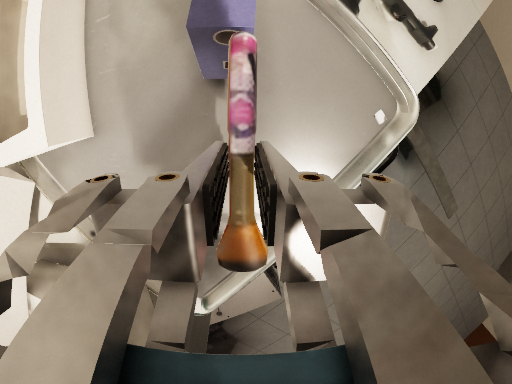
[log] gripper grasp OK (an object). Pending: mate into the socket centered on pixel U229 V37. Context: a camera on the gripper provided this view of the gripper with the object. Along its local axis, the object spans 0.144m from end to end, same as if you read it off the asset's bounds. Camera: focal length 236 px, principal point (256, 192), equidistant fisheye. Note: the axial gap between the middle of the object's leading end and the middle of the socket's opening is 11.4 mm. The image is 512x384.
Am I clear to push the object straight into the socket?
No. Swing the object's tail end 2 deg to the left and 10 deg toward the viewer, pivoting on its leading end. Shift the object 8.6 mm to the left and 19.2 mm away from the viewer. Then guide it straight in.
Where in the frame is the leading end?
(243, 35)
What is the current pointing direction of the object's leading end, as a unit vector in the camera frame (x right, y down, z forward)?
[0.01, -0.98, -0.19]
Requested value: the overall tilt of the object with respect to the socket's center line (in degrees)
10 deg
